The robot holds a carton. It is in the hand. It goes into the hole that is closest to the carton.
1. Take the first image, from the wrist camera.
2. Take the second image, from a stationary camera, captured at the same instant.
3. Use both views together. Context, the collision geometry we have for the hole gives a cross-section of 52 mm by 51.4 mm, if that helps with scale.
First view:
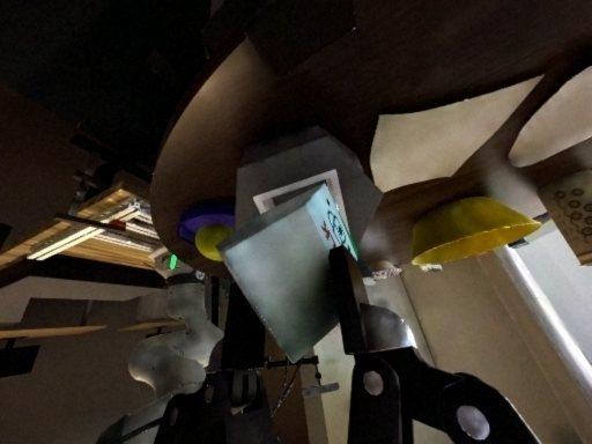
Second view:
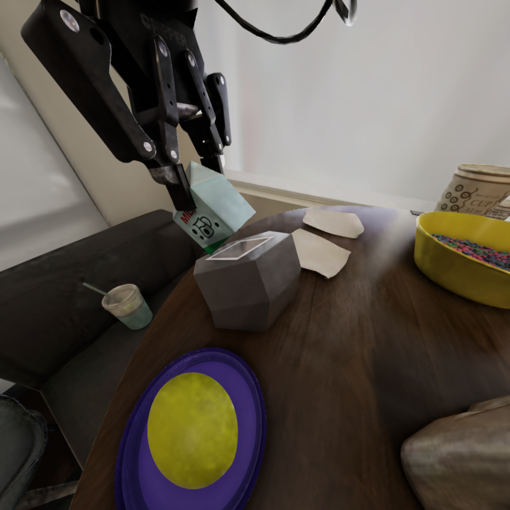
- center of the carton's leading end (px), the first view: (308, 231)
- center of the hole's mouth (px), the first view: (305, 218)
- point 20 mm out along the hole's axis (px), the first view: (308, 234)
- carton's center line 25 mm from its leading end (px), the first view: (299, 247)
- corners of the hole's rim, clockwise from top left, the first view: (260, 201), (330, 177), (344, 234), (285, 251)
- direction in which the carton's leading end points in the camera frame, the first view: [0.28, -0.34, 0.90]
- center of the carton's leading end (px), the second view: (233, 233)
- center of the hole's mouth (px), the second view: (239, 248)
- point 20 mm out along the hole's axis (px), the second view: (233, 231)
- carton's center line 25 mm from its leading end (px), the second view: (217, 217)
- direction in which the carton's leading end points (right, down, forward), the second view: [0.68, 0.70, 0.20]
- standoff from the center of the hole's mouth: 17.4 mm
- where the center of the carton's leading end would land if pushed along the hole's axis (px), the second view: (239, 248)
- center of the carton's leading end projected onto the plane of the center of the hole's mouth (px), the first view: (305, 217)
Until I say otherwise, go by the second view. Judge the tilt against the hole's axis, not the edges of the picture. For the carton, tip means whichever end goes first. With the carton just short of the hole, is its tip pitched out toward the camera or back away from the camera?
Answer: Out toward the camera
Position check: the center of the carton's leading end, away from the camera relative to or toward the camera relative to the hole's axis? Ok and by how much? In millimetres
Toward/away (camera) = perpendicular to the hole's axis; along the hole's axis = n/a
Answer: away, 0.9 mm
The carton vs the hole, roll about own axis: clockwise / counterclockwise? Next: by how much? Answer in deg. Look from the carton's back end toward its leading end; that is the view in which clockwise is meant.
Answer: counterclockwise, 12°
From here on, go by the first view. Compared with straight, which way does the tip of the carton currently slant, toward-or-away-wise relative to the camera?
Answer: Away from the camera
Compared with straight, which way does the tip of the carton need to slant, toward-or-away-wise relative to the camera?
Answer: Toward the camera
